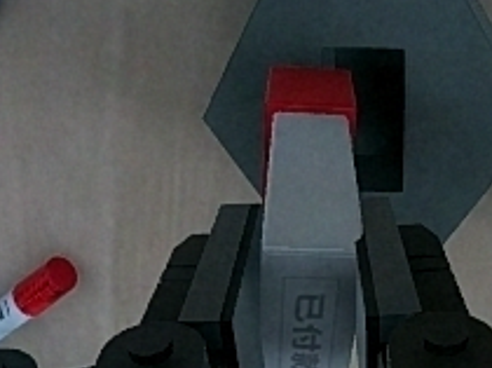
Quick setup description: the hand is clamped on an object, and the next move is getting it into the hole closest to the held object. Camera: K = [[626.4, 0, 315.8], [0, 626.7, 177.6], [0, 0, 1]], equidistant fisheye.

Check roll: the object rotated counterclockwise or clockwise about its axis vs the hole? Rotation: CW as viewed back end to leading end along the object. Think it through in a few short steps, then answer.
Across its leading end, its midline runs from [267, 138] to [343, 142]
Matched to the hole, that would run from [267, 142] to [343, 137]
So it's rolled about 7° clockwise
Answer: clockwise

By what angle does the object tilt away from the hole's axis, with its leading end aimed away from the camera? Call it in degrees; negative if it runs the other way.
+3

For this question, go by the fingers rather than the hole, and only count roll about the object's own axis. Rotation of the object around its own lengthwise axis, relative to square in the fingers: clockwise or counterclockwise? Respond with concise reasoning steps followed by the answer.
Across its leading end, its midline runs from [267, 138] to [343, 142]
Square in the fingers, that would run from [267, 142] to [343, 137]
So it's rolled about 7° clockwise
Answer: clockwise

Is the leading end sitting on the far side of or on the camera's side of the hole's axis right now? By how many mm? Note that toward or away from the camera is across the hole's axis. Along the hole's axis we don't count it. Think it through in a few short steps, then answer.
Leading end at [305, 140], hole at [364, 123]
Gap along the axis ≈ 5.8 mm
Pushed straight in, it lands at [309, 129]
Its miss has a component of 22.4 px away from the camera
Scale that way ≈ 3.59 px/mm
Offset = 22.4 / 3.59 = 6.2 mm
Answer: far side, 6.2 mm

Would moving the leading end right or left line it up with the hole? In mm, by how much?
right, 12.3 mm

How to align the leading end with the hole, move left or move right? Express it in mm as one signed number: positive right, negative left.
+12.3

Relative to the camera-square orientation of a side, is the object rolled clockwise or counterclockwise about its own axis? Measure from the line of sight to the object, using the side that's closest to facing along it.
clockwise
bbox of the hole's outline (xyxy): [320, 47, 404, 193]
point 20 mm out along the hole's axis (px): [354, 163]
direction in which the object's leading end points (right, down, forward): [-0.02, -0.51, 0.86]
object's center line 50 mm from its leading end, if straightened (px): [252, 272]
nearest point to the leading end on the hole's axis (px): [361, 134]
